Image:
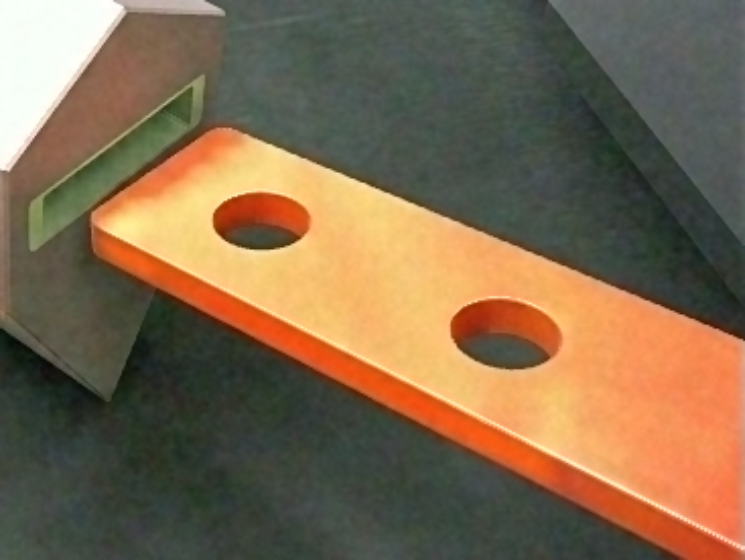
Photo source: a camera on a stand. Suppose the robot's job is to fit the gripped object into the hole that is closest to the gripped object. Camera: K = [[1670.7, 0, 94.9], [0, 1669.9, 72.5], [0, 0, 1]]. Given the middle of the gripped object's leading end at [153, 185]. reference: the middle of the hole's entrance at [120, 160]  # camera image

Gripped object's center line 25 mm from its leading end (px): [301, 254]
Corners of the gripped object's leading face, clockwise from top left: [83, 216], [216, 123], [217, 156], [85, 251]
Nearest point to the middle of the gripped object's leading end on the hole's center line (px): [150, 178]
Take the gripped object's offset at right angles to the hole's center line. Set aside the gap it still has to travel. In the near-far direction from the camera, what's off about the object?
It's too far from the camera.
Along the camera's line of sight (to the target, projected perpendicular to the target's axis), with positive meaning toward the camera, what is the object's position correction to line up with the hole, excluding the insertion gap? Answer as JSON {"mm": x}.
{"mm": 1.9}
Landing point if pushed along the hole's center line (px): [123, 167]
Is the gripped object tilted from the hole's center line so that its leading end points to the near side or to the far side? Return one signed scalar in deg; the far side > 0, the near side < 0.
7
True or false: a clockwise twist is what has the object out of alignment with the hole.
True
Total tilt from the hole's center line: 9 degrees
